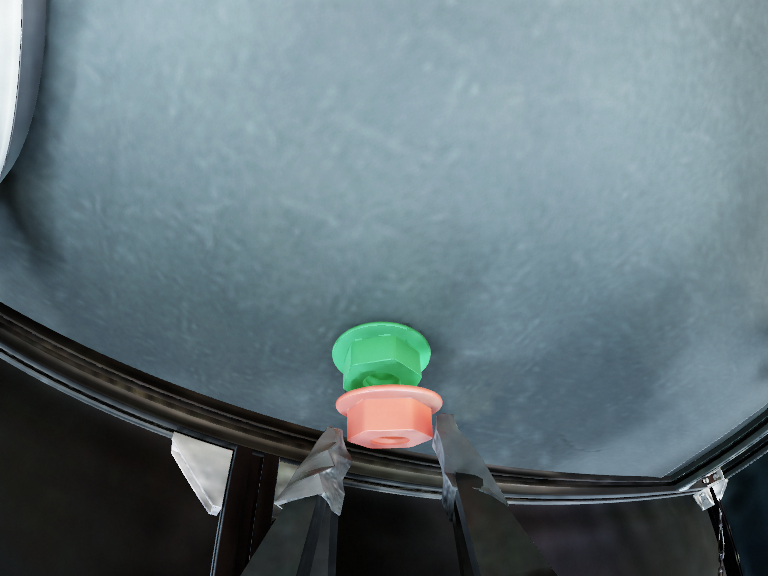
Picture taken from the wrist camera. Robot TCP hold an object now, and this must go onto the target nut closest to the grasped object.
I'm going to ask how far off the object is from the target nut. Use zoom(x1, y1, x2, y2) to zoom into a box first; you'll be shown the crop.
zoom(310, 320, 470, 480)
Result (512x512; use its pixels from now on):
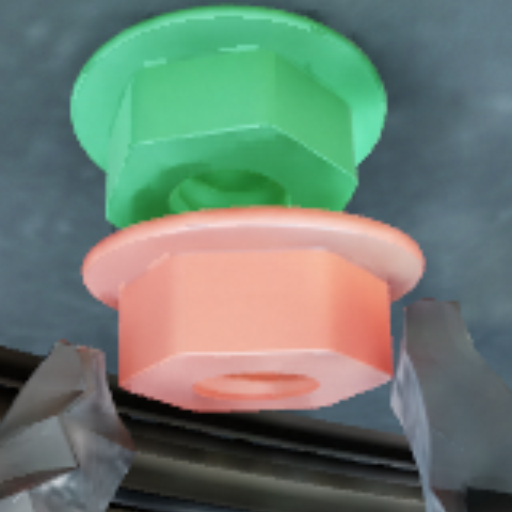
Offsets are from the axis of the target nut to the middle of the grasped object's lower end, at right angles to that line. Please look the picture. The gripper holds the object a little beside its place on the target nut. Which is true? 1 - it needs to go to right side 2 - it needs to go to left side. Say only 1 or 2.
2
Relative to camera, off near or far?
Far
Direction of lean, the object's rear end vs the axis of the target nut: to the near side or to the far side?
far side
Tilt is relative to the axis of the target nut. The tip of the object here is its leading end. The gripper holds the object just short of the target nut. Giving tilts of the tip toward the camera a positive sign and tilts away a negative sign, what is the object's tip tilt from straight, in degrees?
+12.5°
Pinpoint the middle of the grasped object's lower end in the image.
[252, 265]
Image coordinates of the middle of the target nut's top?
[228, 205]
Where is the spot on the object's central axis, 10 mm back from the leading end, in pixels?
[255, 359]
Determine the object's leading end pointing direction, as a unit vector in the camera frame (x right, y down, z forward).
[-0.02, -0.80, 0.59]
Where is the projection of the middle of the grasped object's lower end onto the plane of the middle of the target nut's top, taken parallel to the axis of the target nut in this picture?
[251, 216]
